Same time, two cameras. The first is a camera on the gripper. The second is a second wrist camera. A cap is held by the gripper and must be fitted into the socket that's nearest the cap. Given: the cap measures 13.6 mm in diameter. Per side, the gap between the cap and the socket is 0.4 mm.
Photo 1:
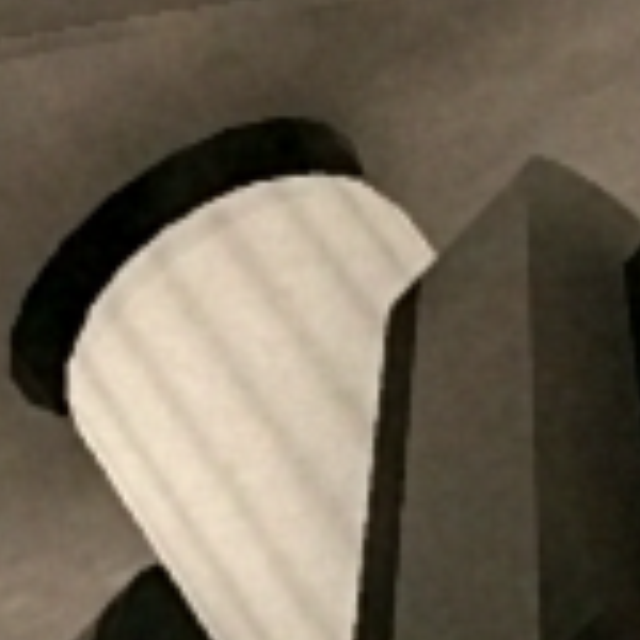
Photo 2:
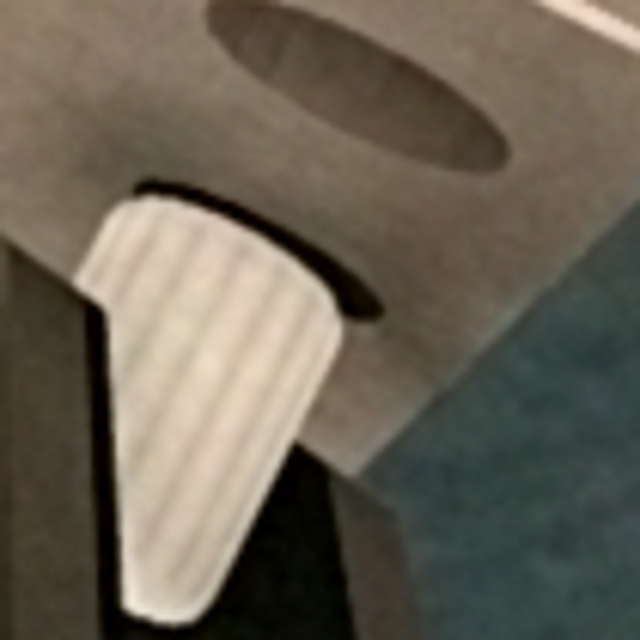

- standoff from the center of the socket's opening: 0.4 mm

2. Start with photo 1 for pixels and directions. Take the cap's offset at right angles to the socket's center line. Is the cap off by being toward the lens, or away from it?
Away from the lens, 1.6 mm.
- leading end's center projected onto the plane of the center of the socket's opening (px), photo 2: [238, 247]
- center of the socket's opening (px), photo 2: [257, 251]
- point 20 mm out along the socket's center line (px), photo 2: [87, 598]
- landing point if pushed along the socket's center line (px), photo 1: [214, 283]
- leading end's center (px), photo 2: [235, 255]
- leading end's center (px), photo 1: [220, 291]
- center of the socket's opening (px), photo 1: [190, 272]

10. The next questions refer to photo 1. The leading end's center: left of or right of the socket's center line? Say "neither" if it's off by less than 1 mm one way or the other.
neither
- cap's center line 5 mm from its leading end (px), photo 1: [291, 394]

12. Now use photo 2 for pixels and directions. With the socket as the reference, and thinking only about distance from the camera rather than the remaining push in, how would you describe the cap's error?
Further from the camera than the target

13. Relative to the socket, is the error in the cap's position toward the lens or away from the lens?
Away from the lens
